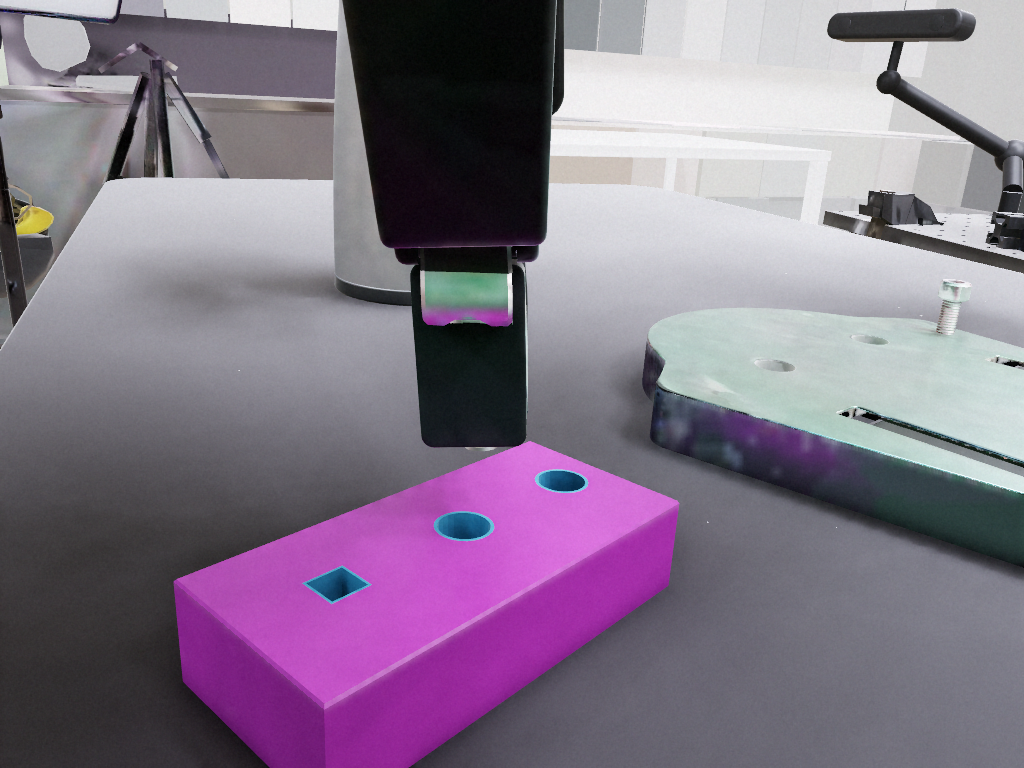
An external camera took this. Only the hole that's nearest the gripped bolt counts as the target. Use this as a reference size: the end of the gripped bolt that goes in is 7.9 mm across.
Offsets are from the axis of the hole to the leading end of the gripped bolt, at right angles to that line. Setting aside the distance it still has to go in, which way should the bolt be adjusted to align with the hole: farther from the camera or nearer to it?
Nearer
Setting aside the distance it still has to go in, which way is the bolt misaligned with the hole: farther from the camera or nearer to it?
Farther
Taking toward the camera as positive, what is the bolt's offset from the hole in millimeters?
-6.5 mm
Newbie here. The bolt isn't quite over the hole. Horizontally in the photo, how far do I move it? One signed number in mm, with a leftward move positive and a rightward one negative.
+3.2 mm
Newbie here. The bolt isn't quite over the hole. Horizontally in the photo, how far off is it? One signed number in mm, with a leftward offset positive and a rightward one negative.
-3.2 mm
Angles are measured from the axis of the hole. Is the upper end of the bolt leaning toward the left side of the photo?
Yes
